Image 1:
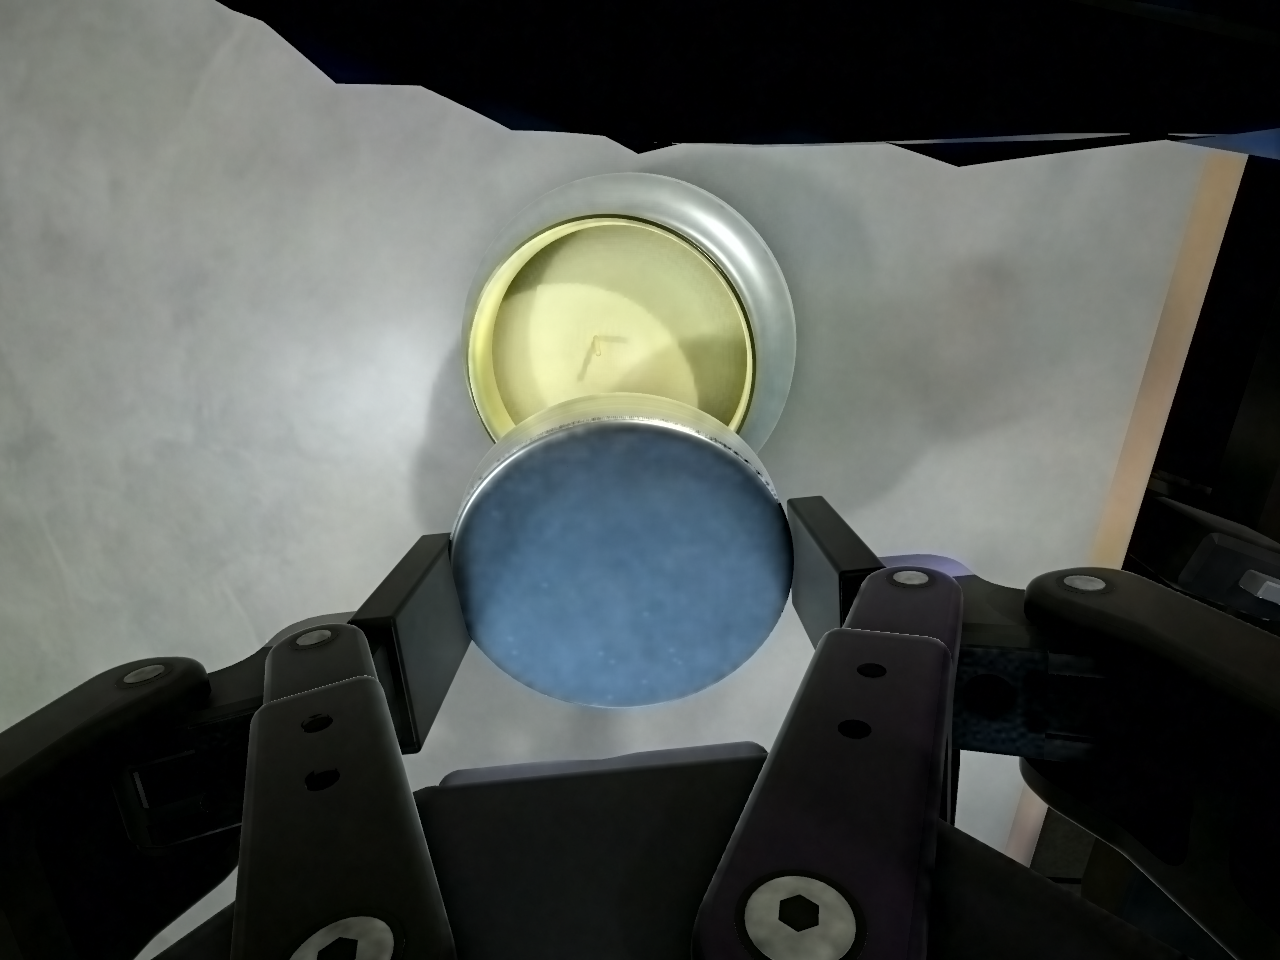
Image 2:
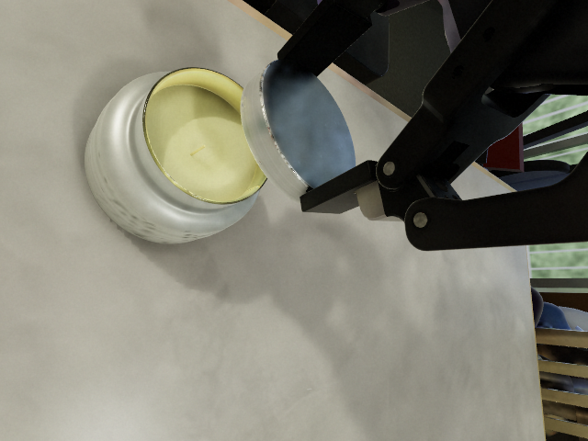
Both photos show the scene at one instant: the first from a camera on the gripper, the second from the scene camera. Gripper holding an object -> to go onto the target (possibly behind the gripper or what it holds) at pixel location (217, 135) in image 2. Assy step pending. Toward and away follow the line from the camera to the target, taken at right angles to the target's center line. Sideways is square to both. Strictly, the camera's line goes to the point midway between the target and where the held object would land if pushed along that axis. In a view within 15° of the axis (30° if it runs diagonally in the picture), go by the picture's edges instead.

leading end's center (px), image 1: (621, 544)
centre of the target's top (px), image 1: (607, 369)
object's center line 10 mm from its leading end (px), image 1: (622, 572)
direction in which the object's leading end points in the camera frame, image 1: [-0.04, -0.44, 0.90]
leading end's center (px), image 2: (294, 139)
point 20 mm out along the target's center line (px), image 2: (241, 117)
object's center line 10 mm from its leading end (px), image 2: (311, 130)
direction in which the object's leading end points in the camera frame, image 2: [-0.74, 0.27, 0.62]
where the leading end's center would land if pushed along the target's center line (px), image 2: (280, 147)
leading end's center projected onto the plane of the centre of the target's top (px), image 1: (628, 524)

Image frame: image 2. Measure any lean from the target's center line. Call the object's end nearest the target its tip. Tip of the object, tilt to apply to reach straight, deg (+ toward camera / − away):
-13°

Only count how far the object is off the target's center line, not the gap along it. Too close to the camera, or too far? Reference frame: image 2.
Too far.

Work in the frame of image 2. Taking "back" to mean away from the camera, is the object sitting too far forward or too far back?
too far back

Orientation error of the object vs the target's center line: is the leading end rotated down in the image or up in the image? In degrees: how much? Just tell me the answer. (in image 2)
1° down

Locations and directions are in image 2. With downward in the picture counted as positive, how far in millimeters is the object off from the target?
+18.8 mm

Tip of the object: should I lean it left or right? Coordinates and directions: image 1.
Right.

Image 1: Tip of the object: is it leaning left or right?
Left.
